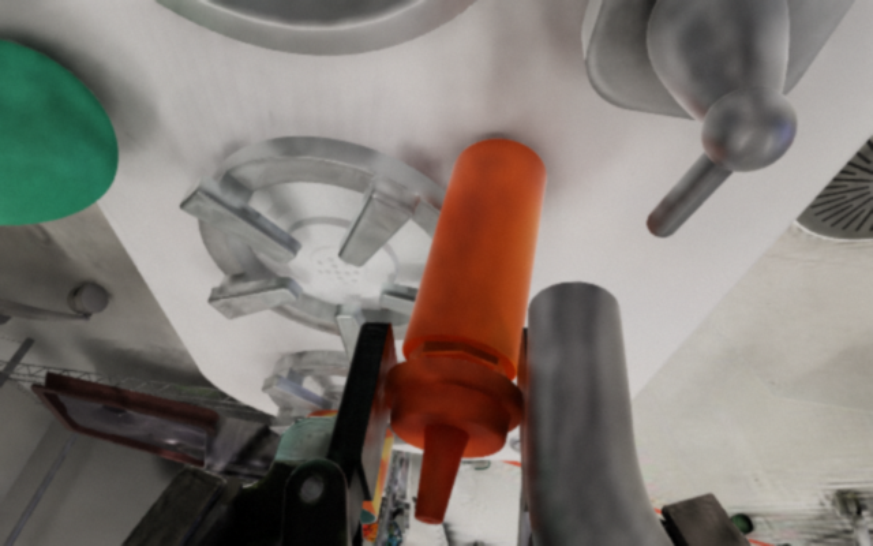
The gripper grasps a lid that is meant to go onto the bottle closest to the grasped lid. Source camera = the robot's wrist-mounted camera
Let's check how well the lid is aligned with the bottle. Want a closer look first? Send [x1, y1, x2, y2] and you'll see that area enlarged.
[310, 136, 720, 546]
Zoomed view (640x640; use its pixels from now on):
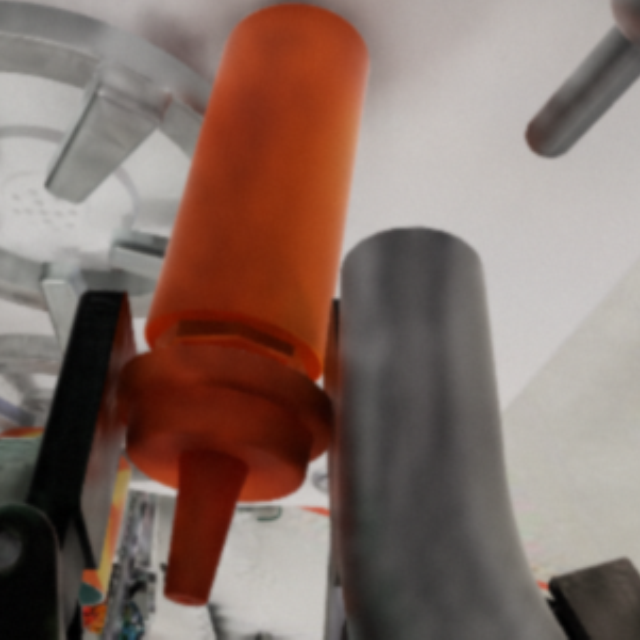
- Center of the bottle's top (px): [227, 373]
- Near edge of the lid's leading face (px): [233, 342]
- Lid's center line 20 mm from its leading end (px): [207, 522]
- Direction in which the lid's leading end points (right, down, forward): [0.15, -0.77, 0.62]
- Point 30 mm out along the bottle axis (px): [203, 536]

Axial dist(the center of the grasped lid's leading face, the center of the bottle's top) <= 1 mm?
No
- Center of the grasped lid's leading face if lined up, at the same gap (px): [217, 441]
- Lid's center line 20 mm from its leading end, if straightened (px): [206, 523]

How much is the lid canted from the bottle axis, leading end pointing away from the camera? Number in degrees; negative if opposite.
1.1

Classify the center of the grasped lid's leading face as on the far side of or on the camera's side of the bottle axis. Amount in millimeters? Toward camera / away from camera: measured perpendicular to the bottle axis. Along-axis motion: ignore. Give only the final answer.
18.2 mm to the camera's side

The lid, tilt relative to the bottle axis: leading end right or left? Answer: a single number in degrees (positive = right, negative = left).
-0.7
